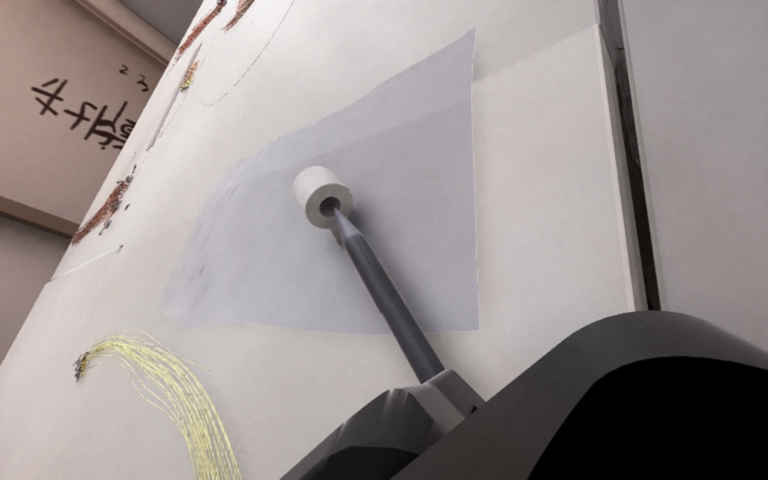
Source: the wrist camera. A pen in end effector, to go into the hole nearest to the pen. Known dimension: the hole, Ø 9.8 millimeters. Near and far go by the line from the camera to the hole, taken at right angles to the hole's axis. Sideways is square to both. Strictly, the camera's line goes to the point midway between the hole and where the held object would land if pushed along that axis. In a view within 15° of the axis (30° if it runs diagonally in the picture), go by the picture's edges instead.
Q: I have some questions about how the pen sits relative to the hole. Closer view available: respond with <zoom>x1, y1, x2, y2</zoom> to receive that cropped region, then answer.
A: <zoom>280, 170, 380, 270</zoom>
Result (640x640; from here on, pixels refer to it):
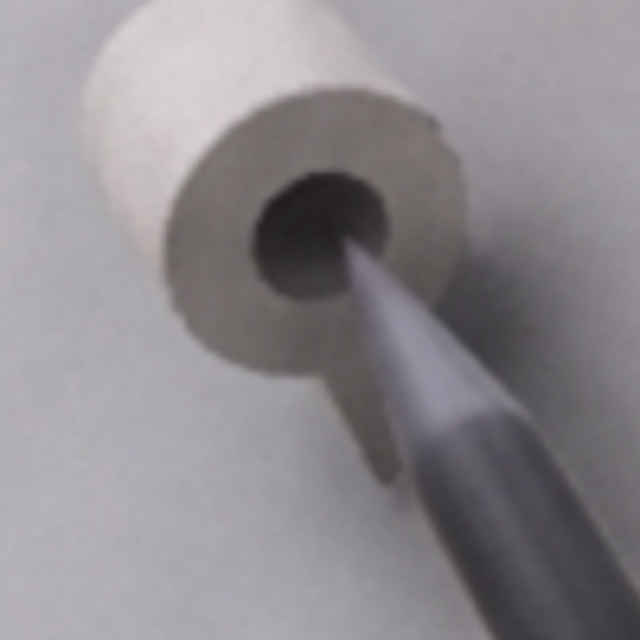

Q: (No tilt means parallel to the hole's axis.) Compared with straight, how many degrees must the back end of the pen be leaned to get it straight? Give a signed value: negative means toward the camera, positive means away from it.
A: -5°

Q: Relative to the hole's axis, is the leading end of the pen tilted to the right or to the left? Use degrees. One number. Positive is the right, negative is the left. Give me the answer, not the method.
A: 5

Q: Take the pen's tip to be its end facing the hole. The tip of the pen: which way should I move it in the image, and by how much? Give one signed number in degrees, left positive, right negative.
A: 5°

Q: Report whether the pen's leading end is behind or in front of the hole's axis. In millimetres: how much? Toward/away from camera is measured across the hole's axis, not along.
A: 1 mm behind

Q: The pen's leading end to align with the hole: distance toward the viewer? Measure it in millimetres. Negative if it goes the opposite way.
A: 1

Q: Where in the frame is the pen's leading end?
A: [346, 241]

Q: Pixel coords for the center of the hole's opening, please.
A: [321, 237]

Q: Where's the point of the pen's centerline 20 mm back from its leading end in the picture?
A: [447, 415]

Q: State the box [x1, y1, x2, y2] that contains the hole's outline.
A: [252, 171, 388, 301]

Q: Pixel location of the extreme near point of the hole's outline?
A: [282, 187]

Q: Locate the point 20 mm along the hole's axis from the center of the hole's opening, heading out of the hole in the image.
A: [428, 377]

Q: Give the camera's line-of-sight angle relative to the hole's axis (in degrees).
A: 33

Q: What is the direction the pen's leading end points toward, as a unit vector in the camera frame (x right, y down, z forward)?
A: [-0.41, -0.61, 0.68]

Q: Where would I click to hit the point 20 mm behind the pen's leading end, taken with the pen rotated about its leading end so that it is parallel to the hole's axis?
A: [456, 381]

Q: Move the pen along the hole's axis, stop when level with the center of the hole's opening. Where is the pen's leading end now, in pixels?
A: [342, 236]
